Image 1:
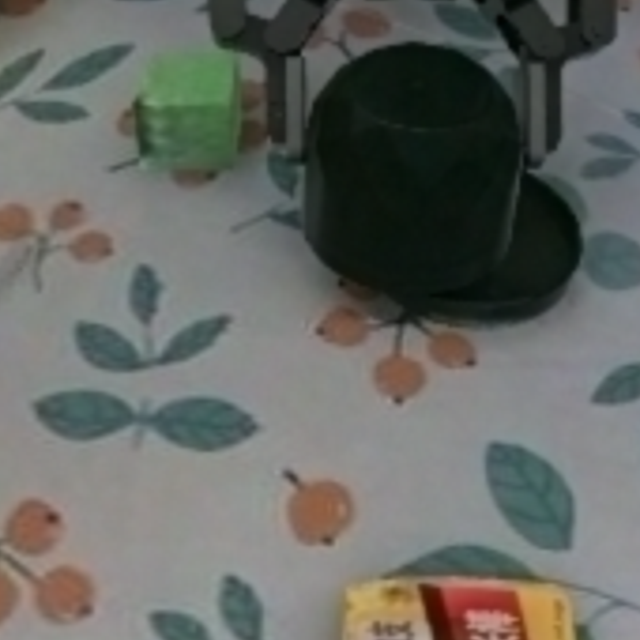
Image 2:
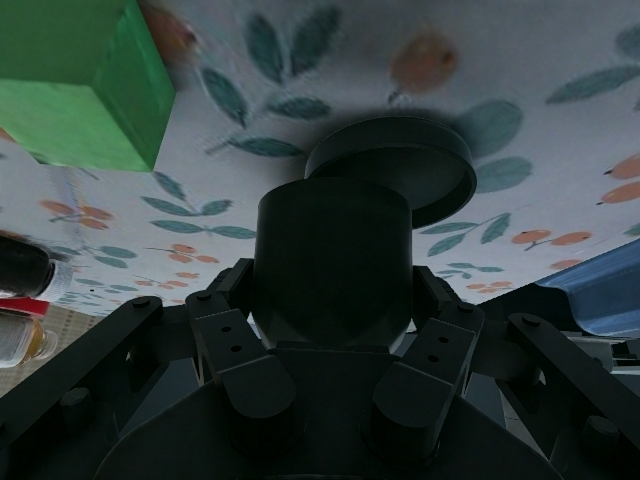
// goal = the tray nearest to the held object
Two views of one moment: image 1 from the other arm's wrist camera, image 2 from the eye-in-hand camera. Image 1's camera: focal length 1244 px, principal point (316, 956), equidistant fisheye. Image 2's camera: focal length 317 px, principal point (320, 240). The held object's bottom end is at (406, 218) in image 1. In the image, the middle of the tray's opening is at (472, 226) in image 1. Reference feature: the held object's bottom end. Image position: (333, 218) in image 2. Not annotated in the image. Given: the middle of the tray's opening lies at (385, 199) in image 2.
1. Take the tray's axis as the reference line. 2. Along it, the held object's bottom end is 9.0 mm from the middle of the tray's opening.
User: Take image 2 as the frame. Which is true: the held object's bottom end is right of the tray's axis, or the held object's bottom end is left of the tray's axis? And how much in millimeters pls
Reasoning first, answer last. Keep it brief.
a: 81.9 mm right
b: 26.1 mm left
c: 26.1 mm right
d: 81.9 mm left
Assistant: Leading end at (333, 218), tray at (385, 199)
Gap along the axis ≈ 9.0 mm
Pushed straight in, it lands at (334, 202)
Its miss has a component of 51.1 px left
Scale that way ≈ 1.96 px/mm
Offset = 51.1 / 1.96 = 26.1 mm
=> b
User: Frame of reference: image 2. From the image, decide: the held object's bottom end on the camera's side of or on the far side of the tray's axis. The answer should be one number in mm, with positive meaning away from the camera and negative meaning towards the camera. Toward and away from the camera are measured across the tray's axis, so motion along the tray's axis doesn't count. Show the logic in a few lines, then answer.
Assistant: Image 2: leading end at (333, 218), tray at (385, 199)
Image 1: leading end at (406, 218), tray at (472, 226)
Let g be the gap along the axis, d the offset away from image 2's camera, and s the offset to the right in image 2
s ≈ -26.1 mm
In image 2 it looks 7.9 mm out along the axis: 0.86 g + 0.5 d + 0.05 s = 7.9
In image 1 it looks -1.1 mm out along the axis: 0.71 g - 0.67 d + 0.22 s = -1.1
Solving: g = 9.1 mm, d = 2.7 mm
=> +2.7
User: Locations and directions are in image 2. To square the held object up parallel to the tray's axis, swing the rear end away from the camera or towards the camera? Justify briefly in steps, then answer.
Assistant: If it were straight, the held object would be seen about 63° from end-on
It's seen about 65° from end-on
Its rear end leans 65 - 63 = 2° away from the camera, so its leading end points towards the camera
=> Towards
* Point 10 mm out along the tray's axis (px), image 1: (475, 208)
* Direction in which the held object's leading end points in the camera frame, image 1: [-0.01, 0.16, 0.99]
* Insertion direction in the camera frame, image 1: [-0.01, 0.19, 0.98]
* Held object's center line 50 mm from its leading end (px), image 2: (330, 317)
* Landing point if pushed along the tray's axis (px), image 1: (404, 234)
